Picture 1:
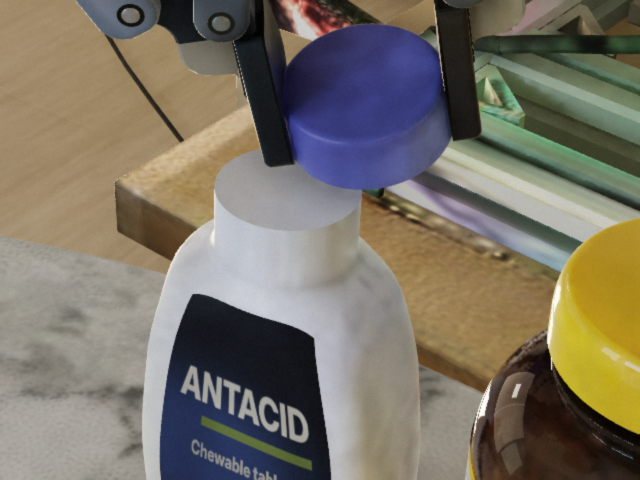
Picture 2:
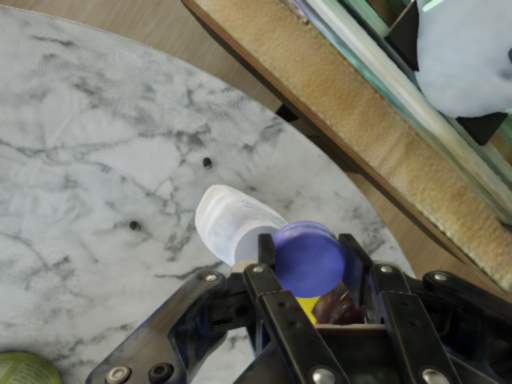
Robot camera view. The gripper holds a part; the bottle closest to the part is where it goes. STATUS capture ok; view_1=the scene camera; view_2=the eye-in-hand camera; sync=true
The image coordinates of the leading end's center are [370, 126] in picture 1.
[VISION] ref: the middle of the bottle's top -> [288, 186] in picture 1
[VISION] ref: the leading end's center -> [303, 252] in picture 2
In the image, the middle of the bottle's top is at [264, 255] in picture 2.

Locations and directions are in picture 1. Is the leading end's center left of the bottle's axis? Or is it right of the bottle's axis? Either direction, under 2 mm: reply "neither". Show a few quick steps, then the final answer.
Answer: Leading end at [370, 126], bottle at [288, 186]
Gap along the axis ≈ 14.3 mm
Pushed straight on, it lands at [367, 177]
Its miss has a component of 78.3 px right
Scale that way ≈ 4.21 px/mm
Offset = 78.3 / 4.21 = 18.6 mm
=> right
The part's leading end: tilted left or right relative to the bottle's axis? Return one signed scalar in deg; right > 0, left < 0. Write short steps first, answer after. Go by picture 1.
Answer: Leading end at [370, 126]
10 mm back along its center line: [364, 96]
If it were straight, that would be at [373, 89]
The difference has a component of 8.3 px left
At about 4.37 px/mm, that's 8.3 / 4.37 = 1.9 mm
Its back end leans asin(1.9 / 10) = 11° that way, so its leading end points right
=> 11
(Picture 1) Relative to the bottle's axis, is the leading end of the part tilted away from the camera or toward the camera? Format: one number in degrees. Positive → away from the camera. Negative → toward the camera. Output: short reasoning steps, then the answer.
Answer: If it were straight, the part would be seen about 59° from end-on
It's seen about 44° from end-on
Its back end leans 59 - 44 = 15° toward the camera, so its leading end points away from the camera
=> 15
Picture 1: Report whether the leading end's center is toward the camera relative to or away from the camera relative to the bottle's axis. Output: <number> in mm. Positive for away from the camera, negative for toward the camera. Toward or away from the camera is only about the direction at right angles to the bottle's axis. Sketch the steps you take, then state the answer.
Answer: Picture 1: leading end at [370, 126], bottle at [288, 186]
Picture 2: leading end at [303, 252], bottle at [264, 255]
Let g be the gap along the axis, d the offset away from picture 1's camera, and s the offset to the right in picture 1
s ≈ 18.6 mm
In picture 1 it looks 14.6 mm out along the axis: 0.83 g + 0.55 d - 0.02 s = 14.6
In picture 2 it looks 11.9 mm out along the axis: 0.4 g - 0.73 d + 0.55 s = 11.9
Solving: g = 14.3 mm, d = 5.6 mm
=> 5.6
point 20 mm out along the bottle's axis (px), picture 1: [290, 113]
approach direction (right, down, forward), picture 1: [-0.04, 0.81, 0.58]
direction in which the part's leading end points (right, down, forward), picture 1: [0.16, 0.62, 0.76]
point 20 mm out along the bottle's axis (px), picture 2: [273, 267]
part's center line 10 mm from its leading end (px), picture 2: [306, 263]
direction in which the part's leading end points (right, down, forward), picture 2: [-0.01, -0.38, 0.93]
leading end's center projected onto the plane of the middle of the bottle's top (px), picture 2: [294, 244]
